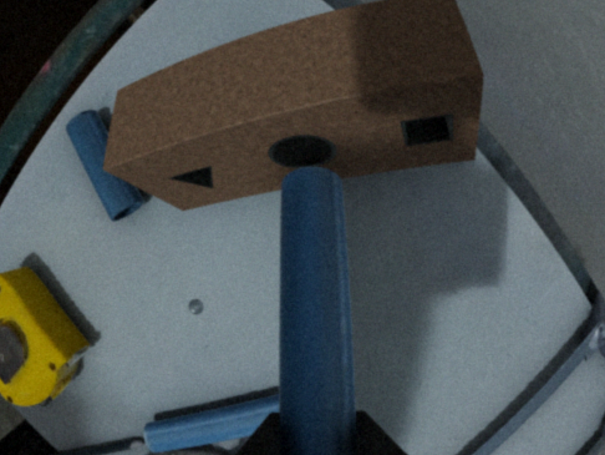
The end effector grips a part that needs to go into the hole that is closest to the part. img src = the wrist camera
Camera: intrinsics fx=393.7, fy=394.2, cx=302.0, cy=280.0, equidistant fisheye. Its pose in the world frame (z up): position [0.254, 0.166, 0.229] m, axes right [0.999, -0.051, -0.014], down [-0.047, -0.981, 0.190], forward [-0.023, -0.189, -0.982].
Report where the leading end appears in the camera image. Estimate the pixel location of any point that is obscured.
[311, 185]
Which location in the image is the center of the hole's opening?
[302, 152]
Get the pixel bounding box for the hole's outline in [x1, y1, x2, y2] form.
[272, 137, 332, 166]
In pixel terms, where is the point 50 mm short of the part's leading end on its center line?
[315, 322]
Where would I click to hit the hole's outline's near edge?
[301, 137]
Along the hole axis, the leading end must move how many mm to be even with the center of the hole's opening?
14.3 mm
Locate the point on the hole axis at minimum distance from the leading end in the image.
[304, 187]
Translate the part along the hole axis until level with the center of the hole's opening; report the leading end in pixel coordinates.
[309, 150]
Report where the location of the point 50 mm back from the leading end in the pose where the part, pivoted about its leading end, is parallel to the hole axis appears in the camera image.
[319, 328]
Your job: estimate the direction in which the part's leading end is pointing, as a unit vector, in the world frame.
[0.02, 0.83, -0.55]
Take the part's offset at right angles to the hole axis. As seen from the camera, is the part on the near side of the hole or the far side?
near
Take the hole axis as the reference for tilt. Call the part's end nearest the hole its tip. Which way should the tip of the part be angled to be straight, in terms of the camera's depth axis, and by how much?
Toward the camera, 12°
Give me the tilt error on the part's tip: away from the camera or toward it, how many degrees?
Away from the camera, 12°
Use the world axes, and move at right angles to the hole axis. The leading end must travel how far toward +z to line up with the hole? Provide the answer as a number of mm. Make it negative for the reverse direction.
-1.7
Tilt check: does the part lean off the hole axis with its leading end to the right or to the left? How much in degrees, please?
right, 1°
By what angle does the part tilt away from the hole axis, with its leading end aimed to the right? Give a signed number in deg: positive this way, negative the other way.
1
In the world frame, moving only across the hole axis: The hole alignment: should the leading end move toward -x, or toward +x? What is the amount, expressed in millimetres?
-x, 2.7 mm
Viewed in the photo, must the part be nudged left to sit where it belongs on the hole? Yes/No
Yes
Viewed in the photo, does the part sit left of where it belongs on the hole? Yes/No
No
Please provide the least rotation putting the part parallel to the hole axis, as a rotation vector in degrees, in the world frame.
[12, 0, 1]
